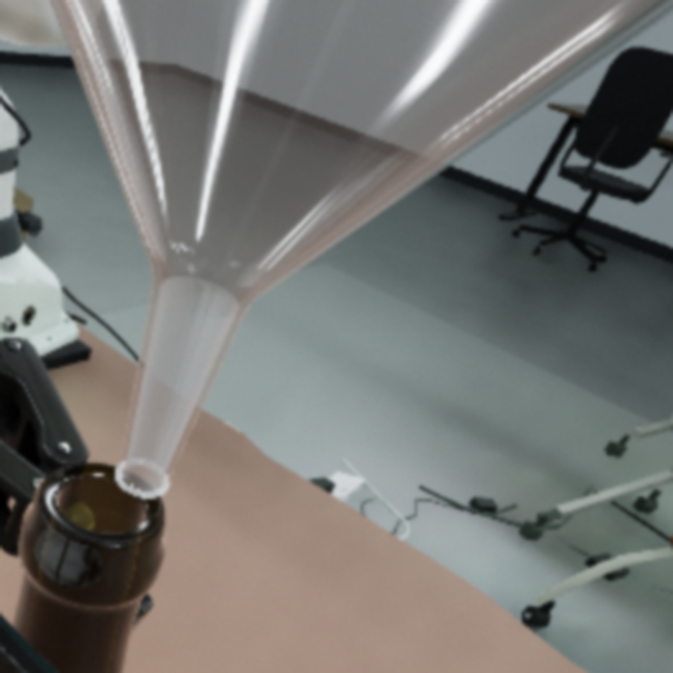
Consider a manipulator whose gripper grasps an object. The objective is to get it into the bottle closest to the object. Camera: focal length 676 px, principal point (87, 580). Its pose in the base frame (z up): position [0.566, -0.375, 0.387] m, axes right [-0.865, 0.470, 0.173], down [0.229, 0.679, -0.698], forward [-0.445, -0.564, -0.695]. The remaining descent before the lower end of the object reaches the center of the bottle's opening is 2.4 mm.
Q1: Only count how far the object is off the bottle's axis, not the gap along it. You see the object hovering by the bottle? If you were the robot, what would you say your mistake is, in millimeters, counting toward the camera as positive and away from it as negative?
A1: -7.6 mm

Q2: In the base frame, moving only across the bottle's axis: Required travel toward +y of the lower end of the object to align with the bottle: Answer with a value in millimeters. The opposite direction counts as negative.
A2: +1.4

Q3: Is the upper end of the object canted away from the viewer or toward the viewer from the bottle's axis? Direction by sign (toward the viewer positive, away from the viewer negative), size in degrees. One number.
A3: +4

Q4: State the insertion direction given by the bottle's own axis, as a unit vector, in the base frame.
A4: [0.00, 0.00, -1.00]

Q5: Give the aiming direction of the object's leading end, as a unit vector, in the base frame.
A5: [-0.03, -0.07, -1.00]

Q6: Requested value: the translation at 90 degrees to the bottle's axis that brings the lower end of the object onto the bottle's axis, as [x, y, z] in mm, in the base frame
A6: [10.3, 1.4, 0.0]

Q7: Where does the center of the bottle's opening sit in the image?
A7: (102, 501)

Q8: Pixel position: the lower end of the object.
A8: (141, 480)

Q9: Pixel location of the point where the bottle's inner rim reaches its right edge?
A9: (147, 513)

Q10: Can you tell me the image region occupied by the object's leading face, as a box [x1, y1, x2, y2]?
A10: [114, 462, 168, 500]

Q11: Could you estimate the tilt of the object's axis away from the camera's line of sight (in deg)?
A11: 51

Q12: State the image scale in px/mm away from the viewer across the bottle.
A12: 2.8

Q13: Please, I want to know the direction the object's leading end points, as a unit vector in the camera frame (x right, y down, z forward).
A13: [-0.18, 0.64, 0.74]

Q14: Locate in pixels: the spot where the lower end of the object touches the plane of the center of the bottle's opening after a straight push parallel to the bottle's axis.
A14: (138, 489)

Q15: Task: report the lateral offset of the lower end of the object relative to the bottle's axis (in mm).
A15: 10.4
